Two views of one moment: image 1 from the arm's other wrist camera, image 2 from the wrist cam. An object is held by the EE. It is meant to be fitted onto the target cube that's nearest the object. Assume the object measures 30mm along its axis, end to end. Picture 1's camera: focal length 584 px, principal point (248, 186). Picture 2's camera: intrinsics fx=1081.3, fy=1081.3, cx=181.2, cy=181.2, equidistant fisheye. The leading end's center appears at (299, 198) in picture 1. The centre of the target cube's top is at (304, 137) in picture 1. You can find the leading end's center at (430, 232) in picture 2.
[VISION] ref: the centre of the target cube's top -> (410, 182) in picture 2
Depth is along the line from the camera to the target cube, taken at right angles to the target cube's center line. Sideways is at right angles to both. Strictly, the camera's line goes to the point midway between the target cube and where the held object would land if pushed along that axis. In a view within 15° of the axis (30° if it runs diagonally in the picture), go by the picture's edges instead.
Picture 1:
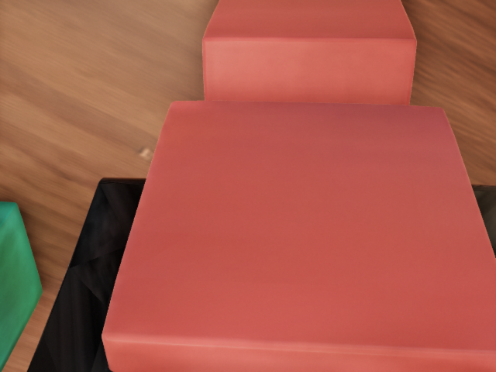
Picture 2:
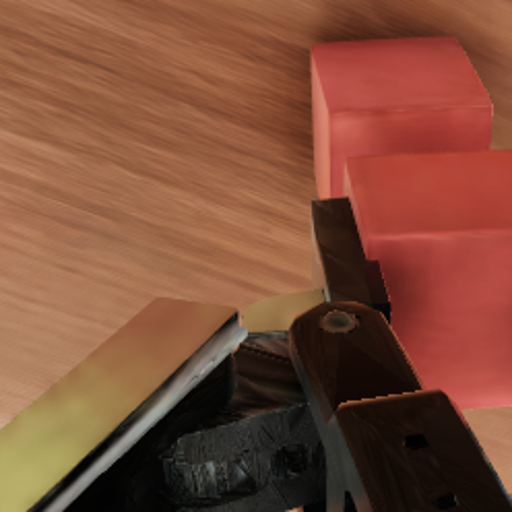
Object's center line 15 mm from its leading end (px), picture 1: (299, 298)
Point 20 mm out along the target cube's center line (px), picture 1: (302, 222)
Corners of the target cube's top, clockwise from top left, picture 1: (198, 36), (421, 38), (393, 222), (210, 216)
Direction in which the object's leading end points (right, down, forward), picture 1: [0.06, -0.67, 0.74]
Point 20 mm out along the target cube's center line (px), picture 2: (433, 245)
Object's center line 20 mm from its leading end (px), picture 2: (454, 289)
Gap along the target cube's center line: 16 mm
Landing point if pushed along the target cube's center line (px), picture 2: (413, 184)
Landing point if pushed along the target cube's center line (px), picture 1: (300, 135)
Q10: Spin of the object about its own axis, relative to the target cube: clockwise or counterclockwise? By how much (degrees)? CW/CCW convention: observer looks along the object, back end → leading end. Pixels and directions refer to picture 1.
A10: Clockwise, 1°
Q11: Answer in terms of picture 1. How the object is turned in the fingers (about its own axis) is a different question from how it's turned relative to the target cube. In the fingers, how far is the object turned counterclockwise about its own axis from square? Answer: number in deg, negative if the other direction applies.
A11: 0
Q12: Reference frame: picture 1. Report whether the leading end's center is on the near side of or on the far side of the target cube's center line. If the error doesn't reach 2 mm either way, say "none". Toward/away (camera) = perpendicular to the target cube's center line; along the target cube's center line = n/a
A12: none
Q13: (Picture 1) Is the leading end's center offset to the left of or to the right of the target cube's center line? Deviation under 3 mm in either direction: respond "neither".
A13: neither
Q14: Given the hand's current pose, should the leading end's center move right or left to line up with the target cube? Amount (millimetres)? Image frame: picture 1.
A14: 0 mm
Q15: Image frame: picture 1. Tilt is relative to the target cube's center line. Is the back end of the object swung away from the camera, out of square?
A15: Yes
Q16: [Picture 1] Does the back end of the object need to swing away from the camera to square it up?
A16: No
